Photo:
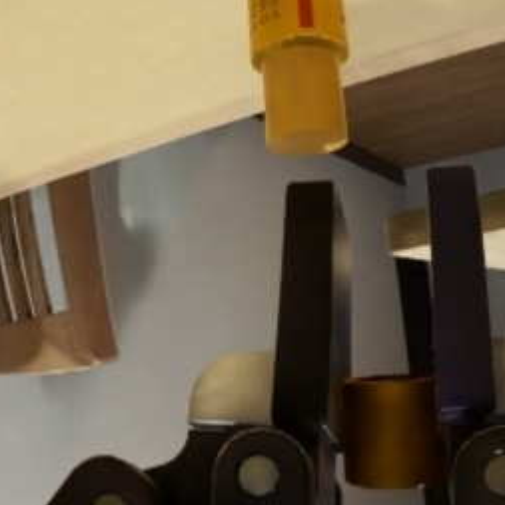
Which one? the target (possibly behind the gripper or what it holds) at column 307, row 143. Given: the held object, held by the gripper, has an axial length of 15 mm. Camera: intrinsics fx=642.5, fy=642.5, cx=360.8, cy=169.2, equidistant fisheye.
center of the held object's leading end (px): (392, 377)
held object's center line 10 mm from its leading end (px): (395, 443)
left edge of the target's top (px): (267, 148)
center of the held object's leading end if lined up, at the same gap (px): (333, 387)
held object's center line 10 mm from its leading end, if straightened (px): (400, 443)
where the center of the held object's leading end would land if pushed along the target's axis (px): (365, 153)
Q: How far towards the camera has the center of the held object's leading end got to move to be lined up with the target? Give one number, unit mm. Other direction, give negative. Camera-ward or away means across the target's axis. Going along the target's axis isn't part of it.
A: 7.9
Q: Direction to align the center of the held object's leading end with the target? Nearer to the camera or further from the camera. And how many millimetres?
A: 7.9 mm nearer
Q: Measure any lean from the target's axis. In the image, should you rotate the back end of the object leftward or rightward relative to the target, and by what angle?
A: Rightward, 4°
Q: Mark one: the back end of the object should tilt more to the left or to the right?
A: right
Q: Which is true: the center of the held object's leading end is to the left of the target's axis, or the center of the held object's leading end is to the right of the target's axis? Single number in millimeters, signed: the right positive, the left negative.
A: 8.4
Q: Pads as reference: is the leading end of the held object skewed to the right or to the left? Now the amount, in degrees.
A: 0 deg
